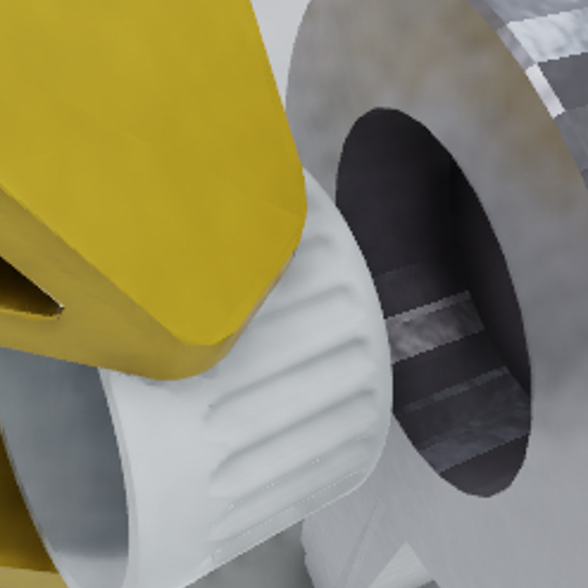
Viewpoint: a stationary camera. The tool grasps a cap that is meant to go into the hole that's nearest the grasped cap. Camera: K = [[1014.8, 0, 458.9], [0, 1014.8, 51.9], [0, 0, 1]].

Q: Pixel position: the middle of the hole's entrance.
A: (418, 298)
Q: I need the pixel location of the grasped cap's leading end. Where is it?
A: (292, 310)
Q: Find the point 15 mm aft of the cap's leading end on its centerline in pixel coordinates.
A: (115, 378)
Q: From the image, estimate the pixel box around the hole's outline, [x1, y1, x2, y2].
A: [335, 108, 532, 497]
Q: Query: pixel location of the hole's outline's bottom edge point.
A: (479, 497)
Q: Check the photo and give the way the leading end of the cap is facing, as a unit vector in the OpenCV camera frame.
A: [0.75, -0.17, 0.64]
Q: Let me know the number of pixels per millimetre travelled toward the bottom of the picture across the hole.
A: 13.1
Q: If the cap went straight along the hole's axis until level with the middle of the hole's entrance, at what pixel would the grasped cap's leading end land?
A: (374, 283)
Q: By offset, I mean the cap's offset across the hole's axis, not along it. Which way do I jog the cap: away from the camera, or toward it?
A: toward
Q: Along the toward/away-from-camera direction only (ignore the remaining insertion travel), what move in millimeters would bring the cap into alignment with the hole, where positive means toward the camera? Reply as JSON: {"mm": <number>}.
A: {"mm": 8}
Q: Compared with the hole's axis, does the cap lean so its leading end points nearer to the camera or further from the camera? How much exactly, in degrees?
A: 10.0° further
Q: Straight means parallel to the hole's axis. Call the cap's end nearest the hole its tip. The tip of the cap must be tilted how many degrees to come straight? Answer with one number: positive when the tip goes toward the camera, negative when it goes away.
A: +10.0°
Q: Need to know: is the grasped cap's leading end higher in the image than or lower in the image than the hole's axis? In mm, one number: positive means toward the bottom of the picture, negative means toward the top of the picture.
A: -2
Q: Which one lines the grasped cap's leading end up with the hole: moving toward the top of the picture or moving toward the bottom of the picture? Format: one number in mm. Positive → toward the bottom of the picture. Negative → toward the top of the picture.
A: 2
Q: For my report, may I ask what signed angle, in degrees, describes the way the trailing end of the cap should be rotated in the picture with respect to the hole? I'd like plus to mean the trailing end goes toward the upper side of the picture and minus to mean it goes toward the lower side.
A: +3.1°
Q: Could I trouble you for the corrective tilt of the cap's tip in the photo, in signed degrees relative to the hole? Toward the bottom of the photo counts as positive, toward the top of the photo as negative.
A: +3.1°
